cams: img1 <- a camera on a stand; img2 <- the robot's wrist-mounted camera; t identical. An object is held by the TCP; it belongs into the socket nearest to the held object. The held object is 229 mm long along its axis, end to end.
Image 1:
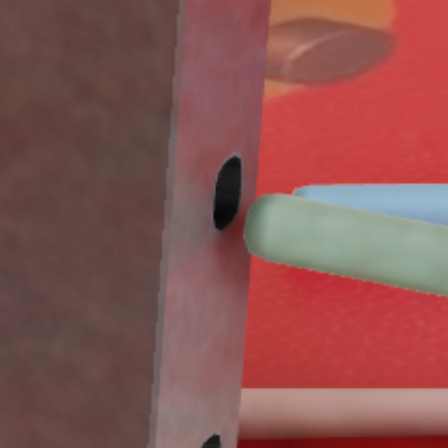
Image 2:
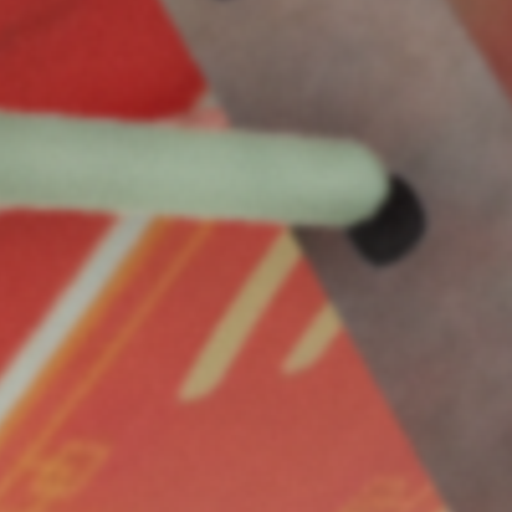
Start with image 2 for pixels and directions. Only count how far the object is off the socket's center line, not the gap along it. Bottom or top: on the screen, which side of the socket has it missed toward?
top

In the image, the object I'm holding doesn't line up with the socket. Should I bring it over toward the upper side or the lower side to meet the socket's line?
lower

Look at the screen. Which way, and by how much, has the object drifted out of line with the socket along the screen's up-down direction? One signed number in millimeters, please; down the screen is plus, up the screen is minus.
-2.4 mm

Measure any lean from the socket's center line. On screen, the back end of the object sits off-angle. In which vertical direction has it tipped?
Down

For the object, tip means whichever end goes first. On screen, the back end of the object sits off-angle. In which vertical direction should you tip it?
Up

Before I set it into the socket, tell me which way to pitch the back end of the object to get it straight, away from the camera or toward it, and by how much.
Toward the camera by 12.9°

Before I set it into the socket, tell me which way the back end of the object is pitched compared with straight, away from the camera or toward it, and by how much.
Away from the camera by 12.9°
